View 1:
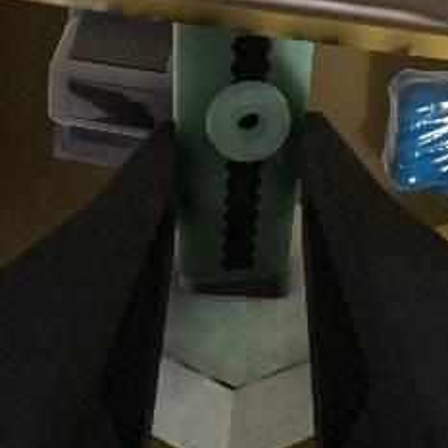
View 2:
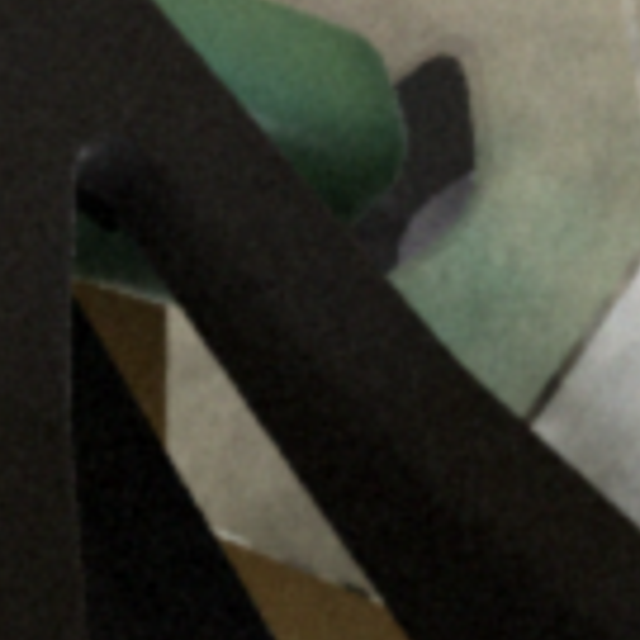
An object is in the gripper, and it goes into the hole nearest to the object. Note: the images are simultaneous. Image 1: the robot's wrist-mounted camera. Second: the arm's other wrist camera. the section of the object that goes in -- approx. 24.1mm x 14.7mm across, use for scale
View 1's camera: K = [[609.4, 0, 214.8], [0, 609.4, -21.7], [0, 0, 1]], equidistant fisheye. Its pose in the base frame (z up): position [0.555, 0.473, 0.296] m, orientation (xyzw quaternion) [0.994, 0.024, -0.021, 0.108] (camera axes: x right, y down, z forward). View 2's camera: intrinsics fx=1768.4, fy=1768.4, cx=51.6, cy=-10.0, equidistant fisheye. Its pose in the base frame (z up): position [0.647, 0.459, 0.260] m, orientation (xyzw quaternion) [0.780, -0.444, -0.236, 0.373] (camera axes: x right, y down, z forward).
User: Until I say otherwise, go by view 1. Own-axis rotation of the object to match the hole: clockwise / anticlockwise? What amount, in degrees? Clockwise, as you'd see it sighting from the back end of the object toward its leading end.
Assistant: 12.0° clockwise
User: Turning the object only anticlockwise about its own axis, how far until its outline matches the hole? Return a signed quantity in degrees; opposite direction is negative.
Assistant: -12.0
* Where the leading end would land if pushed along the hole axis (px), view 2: [352, 200]
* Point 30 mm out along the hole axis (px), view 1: [246, 159]
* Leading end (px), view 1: [229, 267]
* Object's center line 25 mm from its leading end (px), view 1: [235, 171]
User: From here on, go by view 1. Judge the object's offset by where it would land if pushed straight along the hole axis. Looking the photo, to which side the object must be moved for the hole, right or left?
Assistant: Right
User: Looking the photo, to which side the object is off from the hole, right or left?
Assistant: Left
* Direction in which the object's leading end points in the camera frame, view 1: [-0.04, 0.98, 0.22]
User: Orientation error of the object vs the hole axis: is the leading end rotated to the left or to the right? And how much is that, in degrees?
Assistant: 0.5° right
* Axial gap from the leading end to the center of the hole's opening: 2.0 mm
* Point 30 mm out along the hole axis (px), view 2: [22, 74]
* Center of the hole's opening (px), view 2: [366, 195]
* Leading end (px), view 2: [332, 193]
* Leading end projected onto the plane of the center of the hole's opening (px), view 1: [229, 273]
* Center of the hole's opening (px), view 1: [237, 275]
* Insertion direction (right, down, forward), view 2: [0.87, 0.33, 0.37]
